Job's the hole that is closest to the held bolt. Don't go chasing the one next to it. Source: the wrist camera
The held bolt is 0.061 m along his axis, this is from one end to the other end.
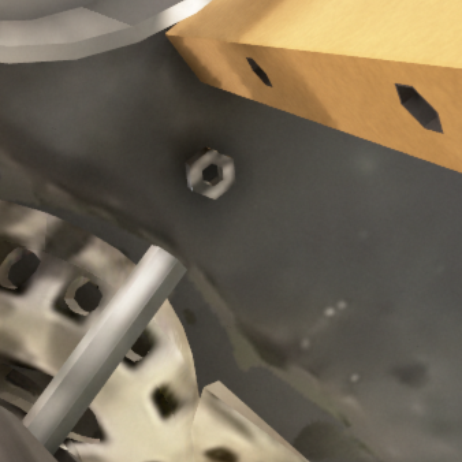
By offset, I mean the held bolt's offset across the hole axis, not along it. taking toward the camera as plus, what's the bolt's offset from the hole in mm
-1.8 mm
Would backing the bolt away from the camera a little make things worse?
Yes
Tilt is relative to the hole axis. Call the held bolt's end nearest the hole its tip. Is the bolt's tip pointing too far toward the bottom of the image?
No
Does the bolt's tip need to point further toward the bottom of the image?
Yes
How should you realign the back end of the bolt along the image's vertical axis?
Tilt it up
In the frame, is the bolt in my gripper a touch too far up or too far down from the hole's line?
up
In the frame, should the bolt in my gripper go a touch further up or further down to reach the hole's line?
down
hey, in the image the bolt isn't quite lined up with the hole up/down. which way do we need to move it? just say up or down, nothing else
down
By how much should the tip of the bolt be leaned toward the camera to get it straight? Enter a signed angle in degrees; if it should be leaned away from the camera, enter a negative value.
12°
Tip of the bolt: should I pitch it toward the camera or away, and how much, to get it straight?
Toward, 12°
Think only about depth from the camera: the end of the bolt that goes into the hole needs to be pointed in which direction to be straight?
Toward the camera
